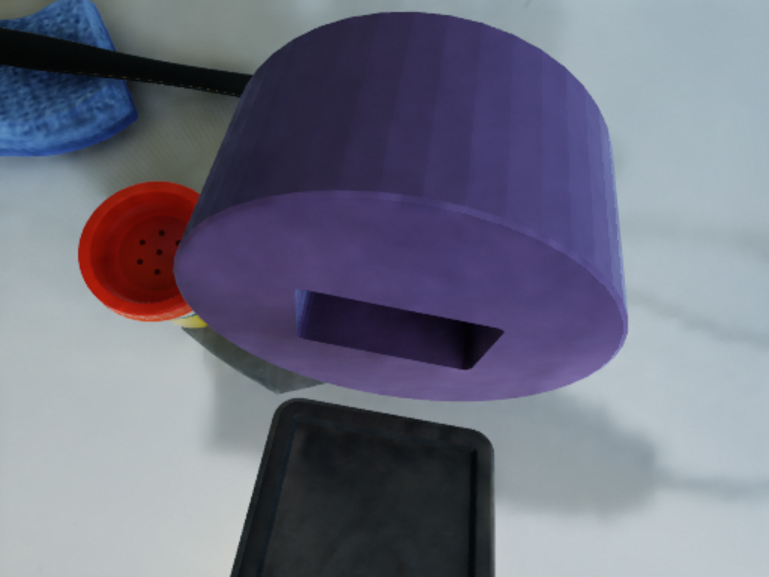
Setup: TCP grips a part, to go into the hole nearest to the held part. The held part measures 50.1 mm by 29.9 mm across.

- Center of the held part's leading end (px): [379, 433]
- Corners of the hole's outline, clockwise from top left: [294, 287], [506, 329], [469, 371], [296, 337]
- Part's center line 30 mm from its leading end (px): [361, 569]
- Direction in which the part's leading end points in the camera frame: [0.13, -0.80, 0.59]
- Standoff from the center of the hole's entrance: 24.7 mm
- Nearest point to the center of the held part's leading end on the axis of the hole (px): [377, 427]
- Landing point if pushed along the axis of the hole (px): [393, 341]
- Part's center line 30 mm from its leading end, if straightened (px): [358, 569]
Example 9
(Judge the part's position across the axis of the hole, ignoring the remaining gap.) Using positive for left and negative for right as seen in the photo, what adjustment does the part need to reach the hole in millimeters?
+0.7 mm
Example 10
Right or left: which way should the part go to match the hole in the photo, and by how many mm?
Left, 0.7 mm
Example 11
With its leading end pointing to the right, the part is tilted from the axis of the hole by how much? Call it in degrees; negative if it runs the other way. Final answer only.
-1
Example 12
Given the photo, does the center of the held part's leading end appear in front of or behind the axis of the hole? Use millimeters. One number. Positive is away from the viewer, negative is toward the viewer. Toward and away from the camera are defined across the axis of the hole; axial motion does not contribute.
5.0
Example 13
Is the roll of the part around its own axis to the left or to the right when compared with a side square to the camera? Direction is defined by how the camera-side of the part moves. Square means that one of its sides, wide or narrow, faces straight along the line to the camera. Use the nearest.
Right
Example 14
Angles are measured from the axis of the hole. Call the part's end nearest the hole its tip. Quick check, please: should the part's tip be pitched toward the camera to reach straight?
Yes
